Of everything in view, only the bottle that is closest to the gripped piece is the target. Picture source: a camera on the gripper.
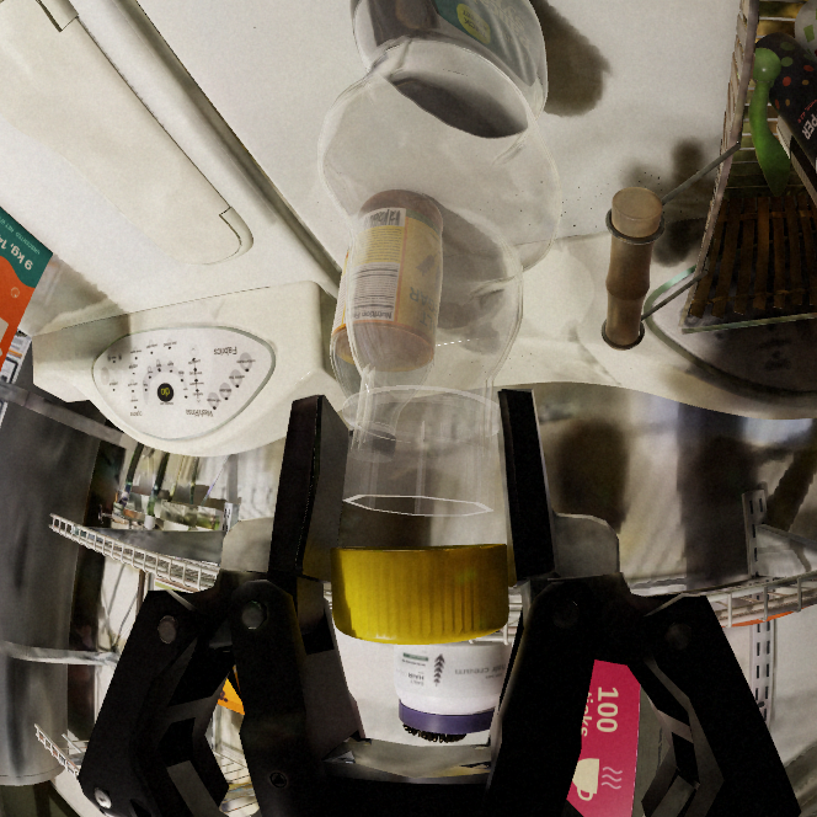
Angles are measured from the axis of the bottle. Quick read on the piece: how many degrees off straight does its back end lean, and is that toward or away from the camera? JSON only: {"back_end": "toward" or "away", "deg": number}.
{"back_end": "away", "deg": 3}
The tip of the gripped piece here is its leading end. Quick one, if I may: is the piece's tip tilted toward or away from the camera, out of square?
Toward
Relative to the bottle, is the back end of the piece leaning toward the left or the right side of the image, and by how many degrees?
Toward the right side, 5 degrees
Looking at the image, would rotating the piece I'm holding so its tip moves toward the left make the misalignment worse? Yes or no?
Yes
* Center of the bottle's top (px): (418, 507)
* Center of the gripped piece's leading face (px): (418, 547)
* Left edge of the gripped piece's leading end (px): (331, 547)
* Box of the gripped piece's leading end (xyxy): [330, 543, 506, 550]
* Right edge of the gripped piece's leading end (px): (505, 543)
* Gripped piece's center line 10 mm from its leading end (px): (420, 595)
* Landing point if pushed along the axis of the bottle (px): (420, 510)
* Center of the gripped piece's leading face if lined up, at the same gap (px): (415, 546)
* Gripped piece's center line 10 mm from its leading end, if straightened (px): (415, 596)
